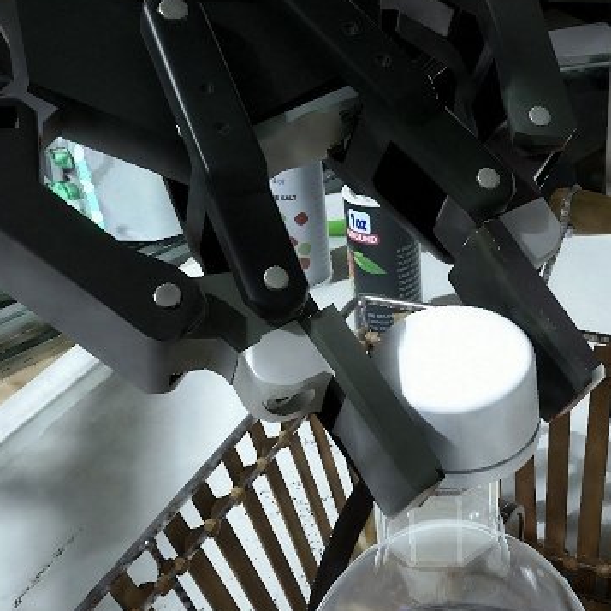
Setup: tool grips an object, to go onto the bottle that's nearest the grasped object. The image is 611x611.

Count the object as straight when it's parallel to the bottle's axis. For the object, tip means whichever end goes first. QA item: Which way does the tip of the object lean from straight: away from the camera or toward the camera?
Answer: The tip leans 7.5° away from the camera.
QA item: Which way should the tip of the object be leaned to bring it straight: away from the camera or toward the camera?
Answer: The tip should be leaned 7.5° toward the camera.
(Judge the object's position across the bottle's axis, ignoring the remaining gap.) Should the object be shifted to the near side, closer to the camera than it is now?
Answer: Yes
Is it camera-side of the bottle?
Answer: No.
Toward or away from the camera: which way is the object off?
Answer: Away from the camera
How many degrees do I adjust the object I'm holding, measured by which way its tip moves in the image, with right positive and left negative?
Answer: -1.8°
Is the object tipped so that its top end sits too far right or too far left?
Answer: left
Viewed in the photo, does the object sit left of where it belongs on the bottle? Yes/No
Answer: No
